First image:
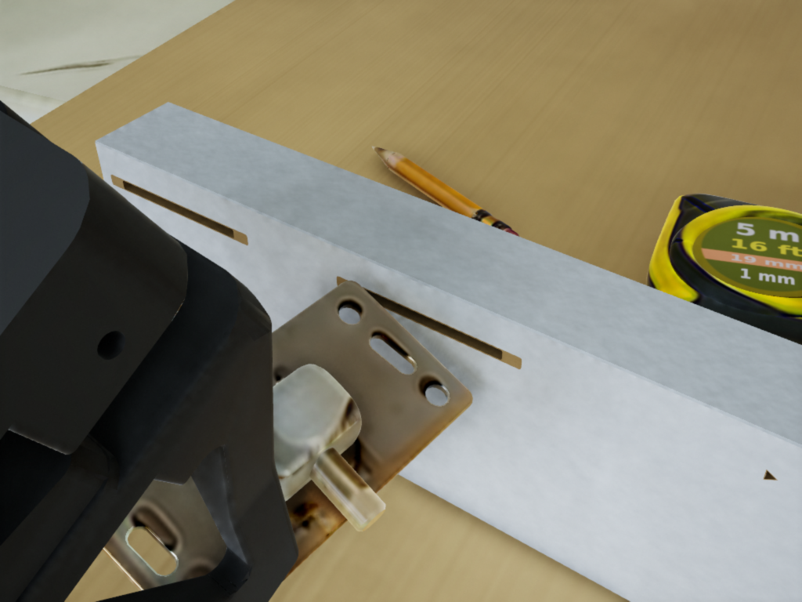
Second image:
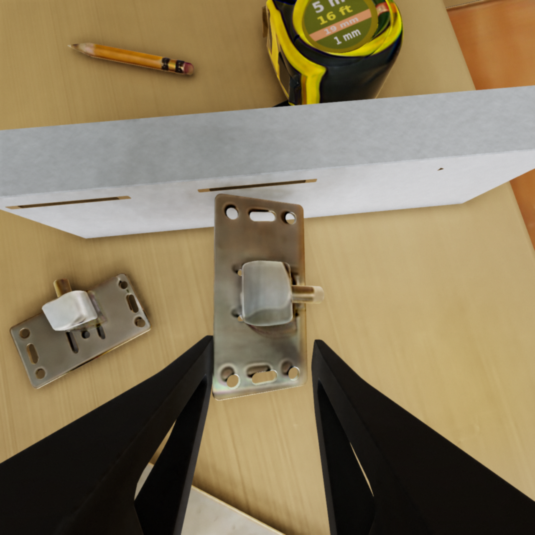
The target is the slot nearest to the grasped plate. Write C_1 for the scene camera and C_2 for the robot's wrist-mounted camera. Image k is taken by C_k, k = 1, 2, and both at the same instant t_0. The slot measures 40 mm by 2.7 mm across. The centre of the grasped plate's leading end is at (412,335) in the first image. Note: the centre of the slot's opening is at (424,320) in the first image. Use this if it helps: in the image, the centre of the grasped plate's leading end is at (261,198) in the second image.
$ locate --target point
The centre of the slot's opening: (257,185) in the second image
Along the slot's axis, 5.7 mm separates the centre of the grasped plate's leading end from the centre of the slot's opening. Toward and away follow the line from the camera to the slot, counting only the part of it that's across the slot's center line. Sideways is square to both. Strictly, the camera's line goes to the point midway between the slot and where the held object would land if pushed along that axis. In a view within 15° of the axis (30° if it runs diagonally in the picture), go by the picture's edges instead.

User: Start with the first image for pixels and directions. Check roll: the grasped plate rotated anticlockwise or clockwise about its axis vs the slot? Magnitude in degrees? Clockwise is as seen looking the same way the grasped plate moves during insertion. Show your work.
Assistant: Across its leading end, its midline runs from (351,278) to (476,395)
Matched to the slot, that would run from (348,300) to (482,374)
So it's rolled about 22° clockwise
So: 22° clockwise
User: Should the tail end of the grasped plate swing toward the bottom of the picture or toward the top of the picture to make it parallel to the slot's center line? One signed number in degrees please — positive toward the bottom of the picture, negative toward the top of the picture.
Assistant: 3
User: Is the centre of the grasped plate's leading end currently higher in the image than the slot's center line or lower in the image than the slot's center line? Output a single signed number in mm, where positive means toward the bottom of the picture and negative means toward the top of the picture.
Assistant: 0.7
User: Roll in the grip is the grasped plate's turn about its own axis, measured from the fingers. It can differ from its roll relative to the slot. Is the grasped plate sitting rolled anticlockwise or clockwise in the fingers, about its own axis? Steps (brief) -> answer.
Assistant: Across its leading end, its midline runs from (351,278) to (476,395)
Square in the fingers, that would run from (348,301) to (482,373)
So it's rolled about 23° clockwise
So: clockwise
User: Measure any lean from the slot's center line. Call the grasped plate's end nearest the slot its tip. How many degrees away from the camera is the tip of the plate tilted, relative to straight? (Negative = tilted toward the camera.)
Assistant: -4°
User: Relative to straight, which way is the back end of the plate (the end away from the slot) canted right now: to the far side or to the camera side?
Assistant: Far side
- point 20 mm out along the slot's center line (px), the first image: (369,371)
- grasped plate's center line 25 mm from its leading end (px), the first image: (333,400)
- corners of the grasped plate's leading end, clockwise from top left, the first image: (352,276), (477,393), (475,397), (350,281)
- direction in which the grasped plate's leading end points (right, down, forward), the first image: [0.65, -0.50, 0.57]
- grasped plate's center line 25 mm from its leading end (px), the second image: (261,258)
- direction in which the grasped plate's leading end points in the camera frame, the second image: [-0.01, -1.00, 0.09]
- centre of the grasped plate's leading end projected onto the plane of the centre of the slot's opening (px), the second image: (259,185)
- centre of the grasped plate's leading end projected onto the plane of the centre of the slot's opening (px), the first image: (427,321)
